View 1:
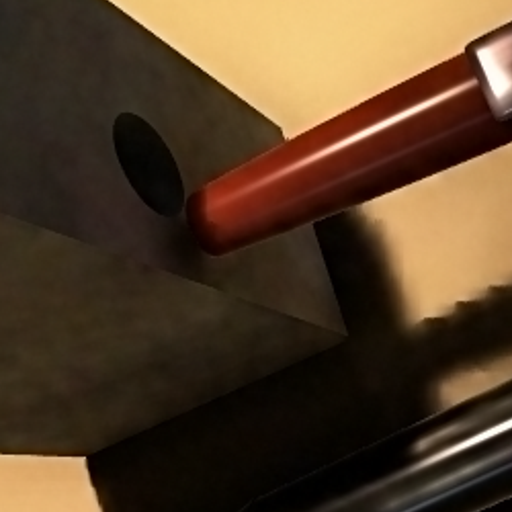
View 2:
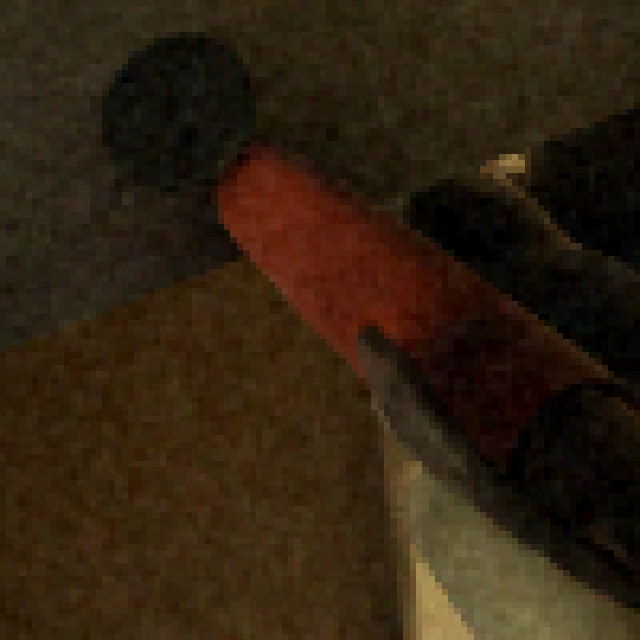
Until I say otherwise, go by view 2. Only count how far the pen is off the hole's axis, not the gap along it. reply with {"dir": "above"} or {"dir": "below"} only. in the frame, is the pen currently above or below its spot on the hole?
{"dir": "below"}

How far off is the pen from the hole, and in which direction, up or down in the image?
6 mm down

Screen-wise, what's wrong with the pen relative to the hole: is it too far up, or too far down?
It's too far down on the screen.

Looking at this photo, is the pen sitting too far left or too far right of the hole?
It's sitting too far right.

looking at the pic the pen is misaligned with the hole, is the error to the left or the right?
to the right

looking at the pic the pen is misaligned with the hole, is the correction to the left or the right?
to the left

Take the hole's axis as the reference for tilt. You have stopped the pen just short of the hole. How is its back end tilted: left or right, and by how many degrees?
Right, 3°

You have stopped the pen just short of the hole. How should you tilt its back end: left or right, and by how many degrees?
Left, 3°

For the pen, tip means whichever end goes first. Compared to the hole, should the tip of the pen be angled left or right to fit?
Right.
